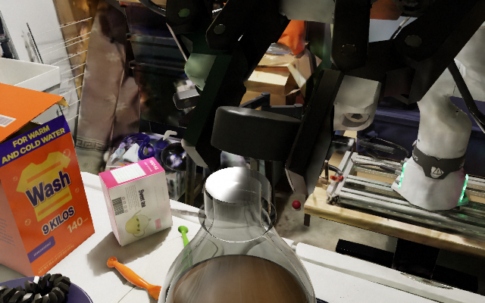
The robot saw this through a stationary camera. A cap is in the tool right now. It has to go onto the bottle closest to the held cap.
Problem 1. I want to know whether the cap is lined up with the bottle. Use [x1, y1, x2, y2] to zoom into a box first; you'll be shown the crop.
[170, 50, 350, 230]
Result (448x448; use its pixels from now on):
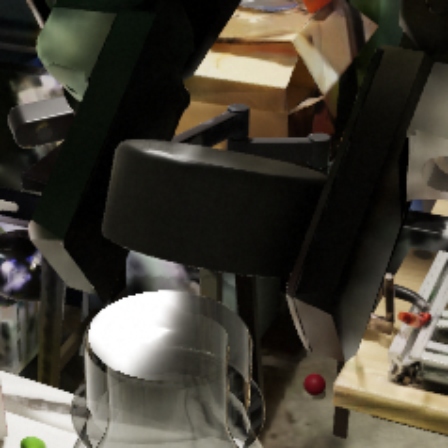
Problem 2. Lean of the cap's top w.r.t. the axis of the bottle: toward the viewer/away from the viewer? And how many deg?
Away, 18°
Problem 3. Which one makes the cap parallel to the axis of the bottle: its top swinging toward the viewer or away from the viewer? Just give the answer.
Toward
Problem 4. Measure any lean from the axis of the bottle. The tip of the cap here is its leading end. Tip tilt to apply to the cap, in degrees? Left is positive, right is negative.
-10°
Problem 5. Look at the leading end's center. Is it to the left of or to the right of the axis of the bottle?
Right
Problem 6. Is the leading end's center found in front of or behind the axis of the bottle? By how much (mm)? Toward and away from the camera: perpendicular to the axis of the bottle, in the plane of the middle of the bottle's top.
In front, 0.7 mm
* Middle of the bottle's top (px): [166, 331]
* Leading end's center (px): [209, 249]
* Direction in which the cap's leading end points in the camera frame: [-0.17, 0.97, 0.18]
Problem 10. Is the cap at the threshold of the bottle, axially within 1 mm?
No
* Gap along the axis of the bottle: 13.9 mm
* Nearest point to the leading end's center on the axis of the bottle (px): [165, 246]
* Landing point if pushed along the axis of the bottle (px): [208, 333]
